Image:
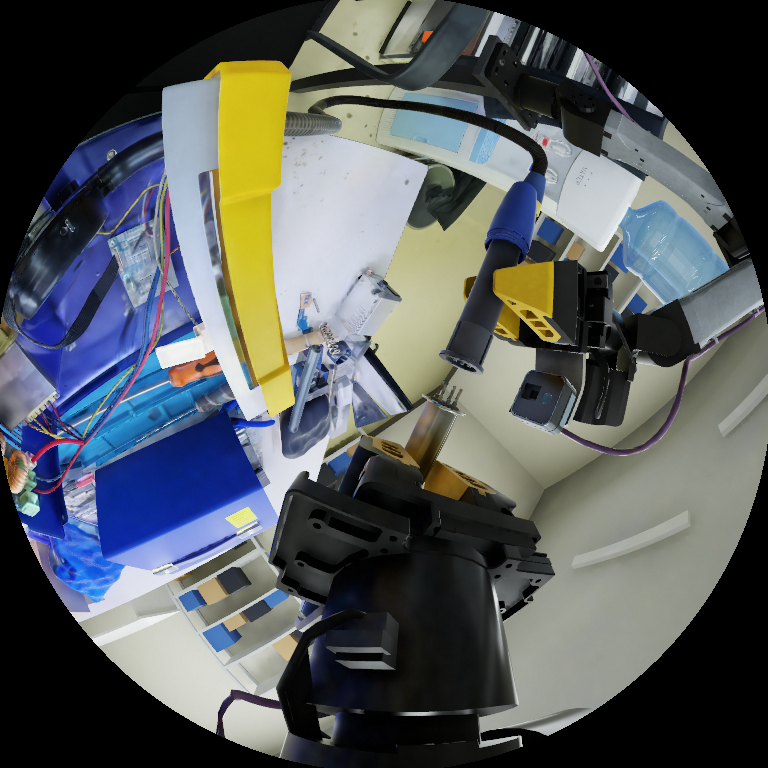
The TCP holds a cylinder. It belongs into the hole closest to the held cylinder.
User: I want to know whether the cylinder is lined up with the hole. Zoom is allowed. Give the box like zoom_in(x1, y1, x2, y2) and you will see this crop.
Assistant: zoom_in(380, 340, 530, 490)
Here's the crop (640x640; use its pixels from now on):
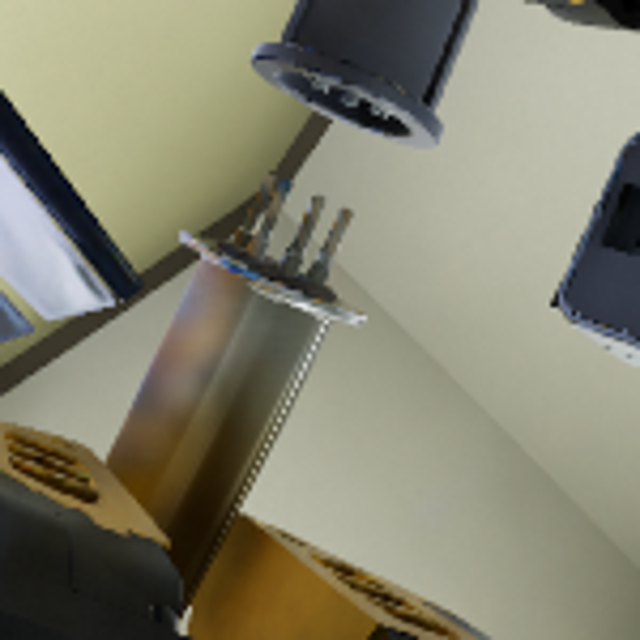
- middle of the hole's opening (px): x=343, y=104
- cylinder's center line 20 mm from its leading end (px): x=252, y=321
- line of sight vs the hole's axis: 80°
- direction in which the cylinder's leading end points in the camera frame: [0.41, -0.91, -0.09]
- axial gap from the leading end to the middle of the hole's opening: 14 mm
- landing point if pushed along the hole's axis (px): x=352, y=102

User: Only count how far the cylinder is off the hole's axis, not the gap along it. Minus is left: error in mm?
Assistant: 1 mm

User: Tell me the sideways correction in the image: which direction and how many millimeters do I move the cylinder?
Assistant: Left, 1 mm

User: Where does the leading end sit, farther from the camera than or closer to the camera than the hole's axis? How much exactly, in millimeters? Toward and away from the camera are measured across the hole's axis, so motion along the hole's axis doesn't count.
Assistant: Hard to tell from this view: probably between 8 mm closer and 7 mm farther. A closer look or another angle would help.
